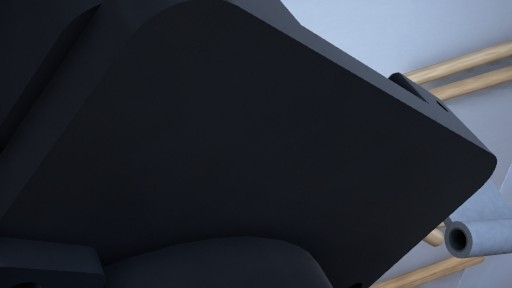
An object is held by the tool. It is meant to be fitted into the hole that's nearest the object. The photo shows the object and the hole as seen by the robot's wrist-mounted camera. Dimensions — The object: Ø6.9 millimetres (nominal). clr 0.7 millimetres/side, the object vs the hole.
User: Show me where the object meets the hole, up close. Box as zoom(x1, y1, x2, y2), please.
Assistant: zoom(400, 188, 500, 288)
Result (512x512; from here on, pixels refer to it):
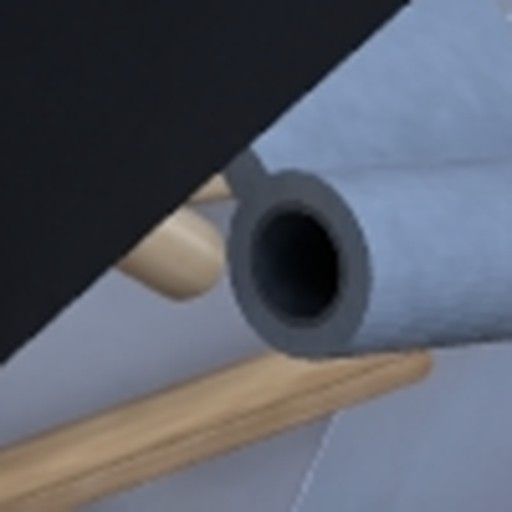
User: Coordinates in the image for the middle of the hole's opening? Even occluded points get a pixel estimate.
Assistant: (297, 264)
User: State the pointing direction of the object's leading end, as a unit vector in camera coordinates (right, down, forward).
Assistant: [0.74, 0.43, 0.52]
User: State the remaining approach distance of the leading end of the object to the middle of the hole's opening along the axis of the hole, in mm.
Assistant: 4 mm
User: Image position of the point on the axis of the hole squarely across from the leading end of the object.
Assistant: (258, 268)
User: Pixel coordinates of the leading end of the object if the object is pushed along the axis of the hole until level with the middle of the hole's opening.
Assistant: (231, 260)
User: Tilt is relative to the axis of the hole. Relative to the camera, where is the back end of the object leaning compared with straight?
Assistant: Toward the camera
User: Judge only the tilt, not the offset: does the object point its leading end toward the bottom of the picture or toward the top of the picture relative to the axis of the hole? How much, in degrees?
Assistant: down, 22°
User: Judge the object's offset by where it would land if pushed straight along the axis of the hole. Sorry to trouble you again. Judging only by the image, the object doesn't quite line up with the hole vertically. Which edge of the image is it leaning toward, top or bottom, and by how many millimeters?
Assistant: Top, 1 mm
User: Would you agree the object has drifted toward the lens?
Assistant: No
